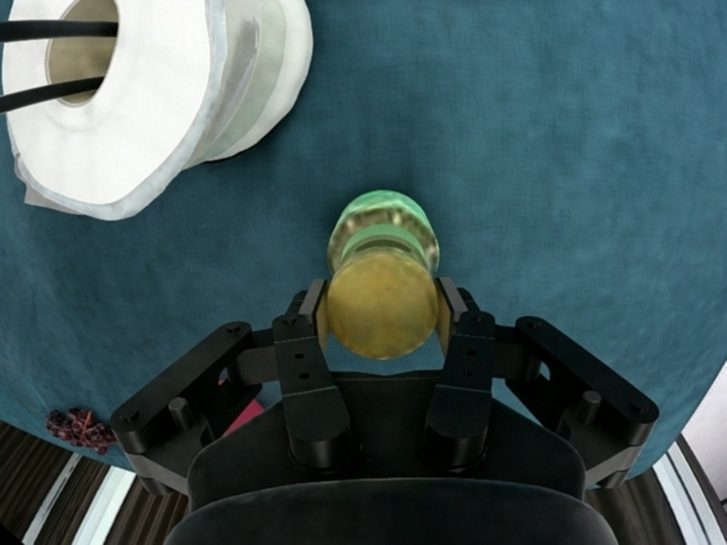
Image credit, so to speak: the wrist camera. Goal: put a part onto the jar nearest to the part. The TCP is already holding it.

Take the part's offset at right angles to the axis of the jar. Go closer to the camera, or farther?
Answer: Closer.
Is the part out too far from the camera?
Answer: Yes
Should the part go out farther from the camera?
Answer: No
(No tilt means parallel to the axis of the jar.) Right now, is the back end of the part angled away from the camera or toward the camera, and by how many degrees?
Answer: Toward the camera, 10 degrees
